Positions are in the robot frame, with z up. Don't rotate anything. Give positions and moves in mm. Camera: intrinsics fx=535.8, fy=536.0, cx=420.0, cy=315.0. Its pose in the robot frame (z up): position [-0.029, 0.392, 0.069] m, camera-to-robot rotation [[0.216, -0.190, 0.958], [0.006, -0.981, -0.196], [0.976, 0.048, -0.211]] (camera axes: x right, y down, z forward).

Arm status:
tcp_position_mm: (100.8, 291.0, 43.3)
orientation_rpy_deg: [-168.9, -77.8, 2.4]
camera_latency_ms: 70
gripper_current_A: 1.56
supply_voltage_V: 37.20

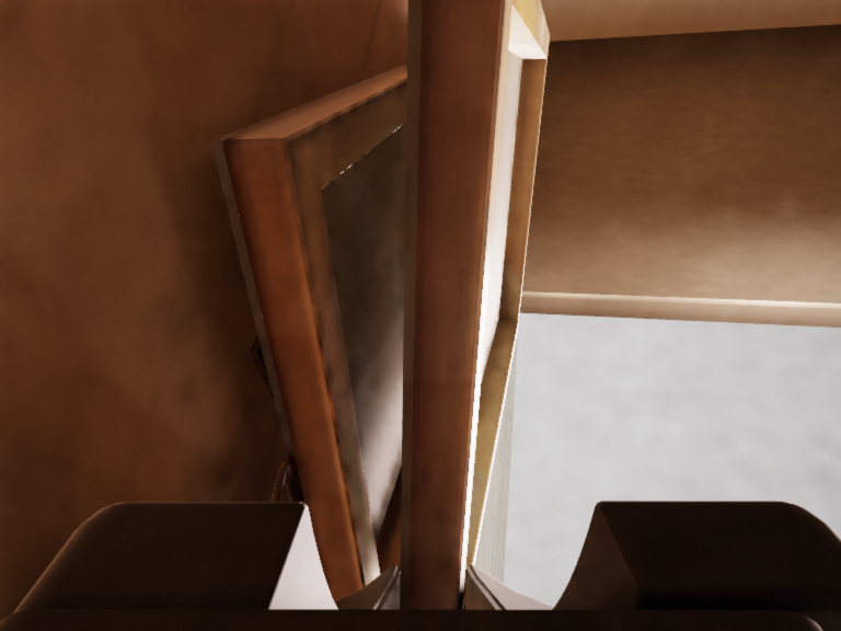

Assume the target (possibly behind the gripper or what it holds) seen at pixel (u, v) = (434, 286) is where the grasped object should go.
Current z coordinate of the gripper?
43.3 mm

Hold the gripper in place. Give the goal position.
(100.8, 291.0, 43.3)
